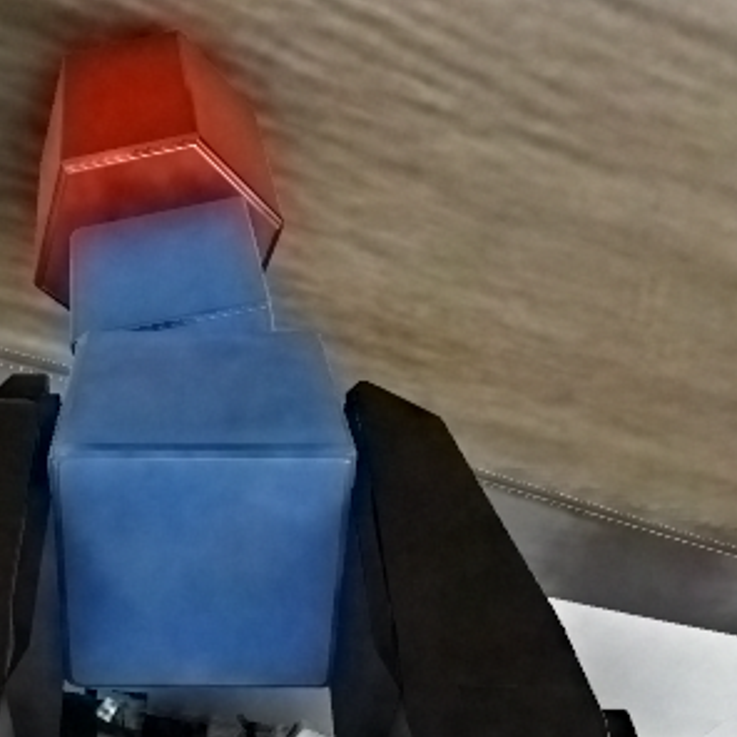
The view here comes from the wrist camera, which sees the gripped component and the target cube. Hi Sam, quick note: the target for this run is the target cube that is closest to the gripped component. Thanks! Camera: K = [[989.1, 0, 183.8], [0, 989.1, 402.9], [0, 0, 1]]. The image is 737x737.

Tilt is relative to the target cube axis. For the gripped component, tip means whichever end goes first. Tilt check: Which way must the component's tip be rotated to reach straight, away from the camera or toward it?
The tip must be rotated 16° toward the camera.

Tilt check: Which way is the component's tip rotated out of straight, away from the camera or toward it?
The tip is rotated 16° away from the camera.

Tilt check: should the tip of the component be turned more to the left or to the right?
left

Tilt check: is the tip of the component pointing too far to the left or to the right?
right

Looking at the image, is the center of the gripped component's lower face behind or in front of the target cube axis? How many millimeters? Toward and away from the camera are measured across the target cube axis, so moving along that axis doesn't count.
8.2 mm in front

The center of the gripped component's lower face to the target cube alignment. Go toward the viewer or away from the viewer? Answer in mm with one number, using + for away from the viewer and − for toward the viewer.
8.2

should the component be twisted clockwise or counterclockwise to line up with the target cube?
counterclockwise

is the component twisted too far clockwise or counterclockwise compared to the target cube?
clockwise
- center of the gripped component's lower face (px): [197, 439]
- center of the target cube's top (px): [187, 402]
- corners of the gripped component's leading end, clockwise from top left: [76, 330], [320, 331], [306, 537], [86, 536]
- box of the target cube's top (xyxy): [65, 301, 295, 489]
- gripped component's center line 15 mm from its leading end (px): [199, 502]
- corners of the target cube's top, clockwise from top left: [65, 341], [271, 301], [295, 456], [115, 489]
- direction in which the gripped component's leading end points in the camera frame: [0.00, -0.44, 0.90]
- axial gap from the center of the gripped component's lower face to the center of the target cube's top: 16.2 mm
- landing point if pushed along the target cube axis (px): [187, 358]
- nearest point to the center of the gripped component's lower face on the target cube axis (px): [196, 484]
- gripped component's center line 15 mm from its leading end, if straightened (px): [208, 529]
